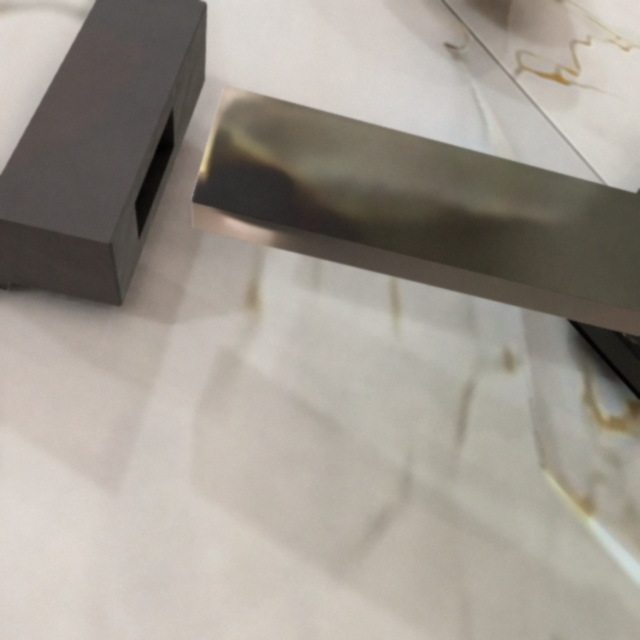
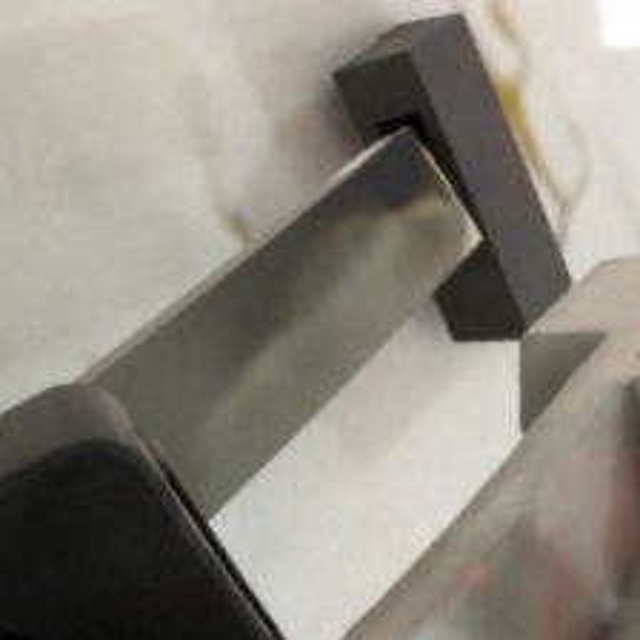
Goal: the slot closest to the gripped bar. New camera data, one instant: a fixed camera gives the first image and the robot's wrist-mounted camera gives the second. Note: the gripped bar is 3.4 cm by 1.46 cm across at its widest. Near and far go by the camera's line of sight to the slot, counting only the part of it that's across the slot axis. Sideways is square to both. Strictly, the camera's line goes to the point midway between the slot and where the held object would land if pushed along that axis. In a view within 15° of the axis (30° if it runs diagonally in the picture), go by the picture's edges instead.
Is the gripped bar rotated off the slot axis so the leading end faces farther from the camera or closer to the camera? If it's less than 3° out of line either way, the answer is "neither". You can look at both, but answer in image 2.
neither
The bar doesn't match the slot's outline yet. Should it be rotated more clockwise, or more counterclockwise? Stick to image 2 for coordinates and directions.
It should be rotated more clockwise.
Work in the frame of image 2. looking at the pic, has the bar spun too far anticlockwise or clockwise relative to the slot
anticlockwise
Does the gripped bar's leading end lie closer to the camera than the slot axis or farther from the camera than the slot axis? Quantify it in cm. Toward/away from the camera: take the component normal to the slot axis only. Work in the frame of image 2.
1.13 cm closer
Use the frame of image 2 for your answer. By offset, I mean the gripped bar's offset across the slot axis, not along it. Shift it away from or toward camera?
Away
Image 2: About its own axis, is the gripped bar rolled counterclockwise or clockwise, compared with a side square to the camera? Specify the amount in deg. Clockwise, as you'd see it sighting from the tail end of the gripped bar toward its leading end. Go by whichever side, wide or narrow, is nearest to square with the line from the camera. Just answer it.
15° clockwise
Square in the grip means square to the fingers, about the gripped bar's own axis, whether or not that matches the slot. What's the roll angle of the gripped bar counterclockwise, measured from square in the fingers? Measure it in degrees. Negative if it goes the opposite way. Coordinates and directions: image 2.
+10
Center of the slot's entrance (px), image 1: (156,172)
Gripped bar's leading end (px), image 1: (207,156)
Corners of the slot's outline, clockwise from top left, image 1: (173,105), (174,146), (138,240), (134,203)
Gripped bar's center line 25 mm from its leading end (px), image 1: (303,180)
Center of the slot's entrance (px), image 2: (421,175)
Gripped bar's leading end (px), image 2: (428,190)
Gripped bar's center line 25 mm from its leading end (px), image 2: (373,241)
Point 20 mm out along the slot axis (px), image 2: (381,211)
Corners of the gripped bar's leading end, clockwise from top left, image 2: (373,143), (411,124), (483,237), (443,251)
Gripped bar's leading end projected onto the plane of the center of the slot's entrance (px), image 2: (454,164)
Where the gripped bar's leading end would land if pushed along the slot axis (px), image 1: (152,143)
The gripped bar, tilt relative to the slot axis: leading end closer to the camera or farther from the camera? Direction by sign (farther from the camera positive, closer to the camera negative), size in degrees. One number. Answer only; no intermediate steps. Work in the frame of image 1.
-1
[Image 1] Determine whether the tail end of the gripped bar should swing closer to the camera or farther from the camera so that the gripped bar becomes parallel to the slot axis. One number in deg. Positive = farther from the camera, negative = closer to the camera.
-1
